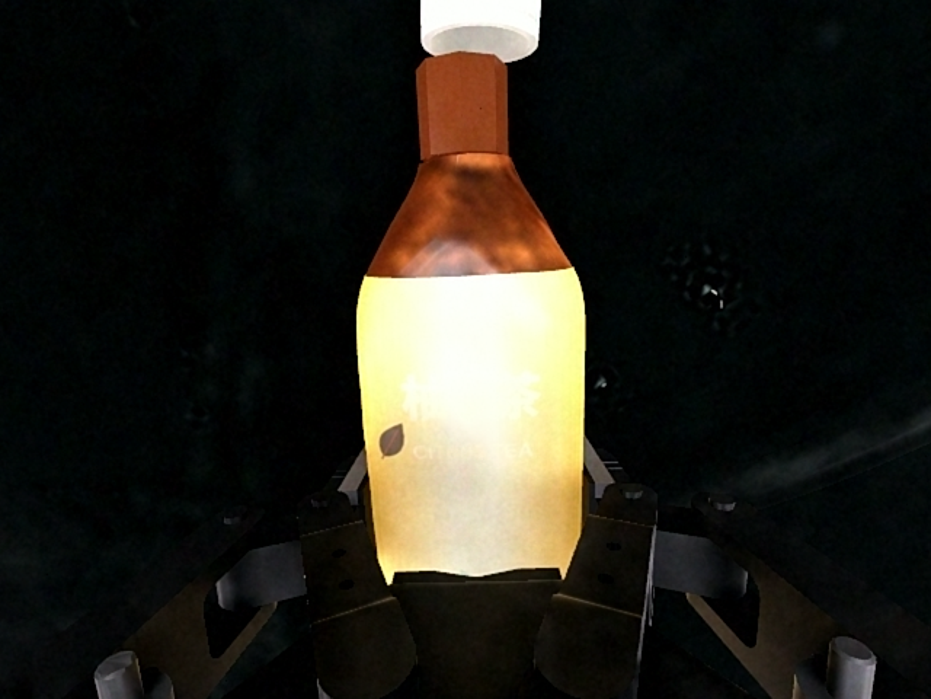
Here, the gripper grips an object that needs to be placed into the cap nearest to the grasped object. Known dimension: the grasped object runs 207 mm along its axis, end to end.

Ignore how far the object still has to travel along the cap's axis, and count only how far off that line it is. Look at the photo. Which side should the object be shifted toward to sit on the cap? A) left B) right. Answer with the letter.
B

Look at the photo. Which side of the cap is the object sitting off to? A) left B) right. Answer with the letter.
A

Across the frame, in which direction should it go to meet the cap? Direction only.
right

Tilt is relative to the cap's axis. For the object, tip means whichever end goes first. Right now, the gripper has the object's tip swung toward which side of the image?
Left

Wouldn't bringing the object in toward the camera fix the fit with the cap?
Yes

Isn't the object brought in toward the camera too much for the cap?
No

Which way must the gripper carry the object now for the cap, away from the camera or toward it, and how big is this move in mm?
Toward the camera, 2.0 mm.
